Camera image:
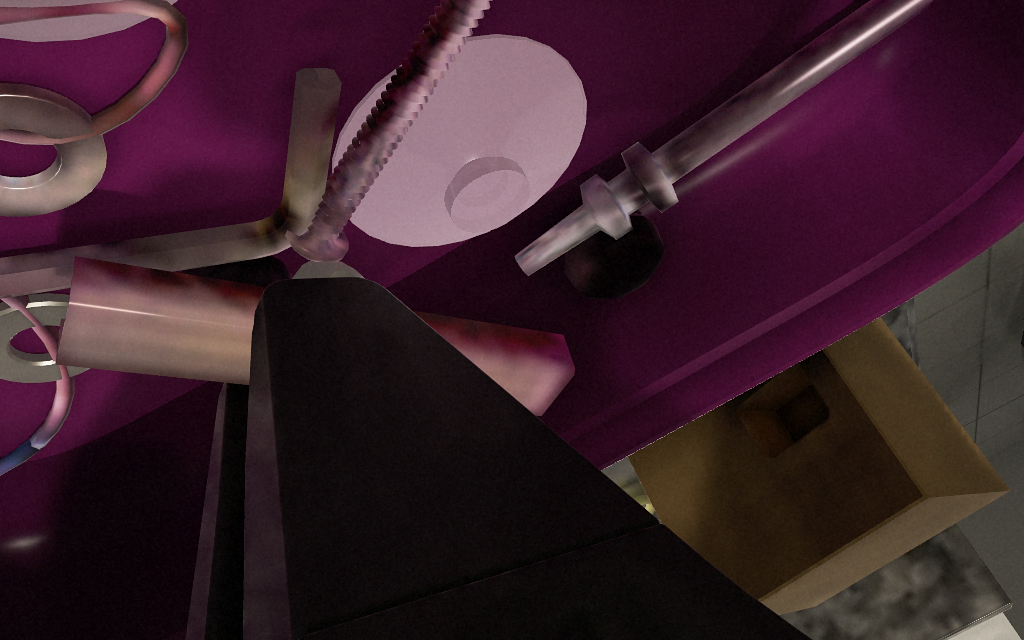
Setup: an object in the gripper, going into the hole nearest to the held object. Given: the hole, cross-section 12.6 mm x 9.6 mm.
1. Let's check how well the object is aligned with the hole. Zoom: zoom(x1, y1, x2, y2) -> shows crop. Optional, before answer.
zoom(320, 10, 950, 640)
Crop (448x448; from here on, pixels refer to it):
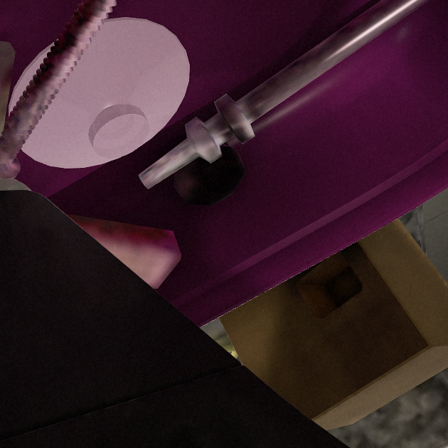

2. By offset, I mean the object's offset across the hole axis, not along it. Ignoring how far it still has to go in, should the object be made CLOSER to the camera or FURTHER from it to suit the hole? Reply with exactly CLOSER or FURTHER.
FURTHER

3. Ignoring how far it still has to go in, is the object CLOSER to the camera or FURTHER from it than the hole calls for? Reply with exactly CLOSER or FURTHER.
CLOSER

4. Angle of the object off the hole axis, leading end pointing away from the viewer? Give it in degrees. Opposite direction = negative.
-13.6

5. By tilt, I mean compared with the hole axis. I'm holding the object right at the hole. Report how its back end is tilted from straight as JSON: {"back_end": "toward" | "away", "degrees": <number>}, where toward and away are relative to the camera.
{"back_end": "away", "degrees": 13.6}

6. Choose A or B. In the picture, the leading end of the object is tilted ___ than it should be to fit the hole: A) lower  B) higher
A

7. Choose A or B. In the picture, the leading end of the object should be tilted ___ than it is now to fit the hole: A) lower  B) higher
B

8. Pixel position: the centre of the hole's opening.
(328, 285)

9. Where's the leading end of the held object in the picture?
(164, 261)

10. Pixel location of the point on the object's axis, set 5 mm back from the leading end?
(135, 257)

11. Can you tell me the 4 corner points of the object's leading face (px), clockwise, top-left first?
(173, 230), (182, 257), (155, 290), (147, 264)

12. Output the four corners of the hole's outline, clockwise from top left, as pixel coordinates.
(294, 283), (338, 248), (364, 287), (317, 322)

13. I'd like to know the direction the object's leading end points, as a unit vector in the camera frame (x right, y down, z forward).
[0.86, 0.14, 0.49]

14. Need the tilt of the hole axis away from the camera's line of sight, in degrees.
29.8 degrees

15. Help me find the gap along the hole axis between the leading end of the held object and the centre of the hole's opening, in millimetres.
51 mm

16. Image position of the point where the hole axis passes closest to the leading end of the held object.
(152, 275)

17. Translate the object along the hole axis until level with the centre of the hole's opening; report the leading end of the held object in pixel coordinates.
(339, 275)
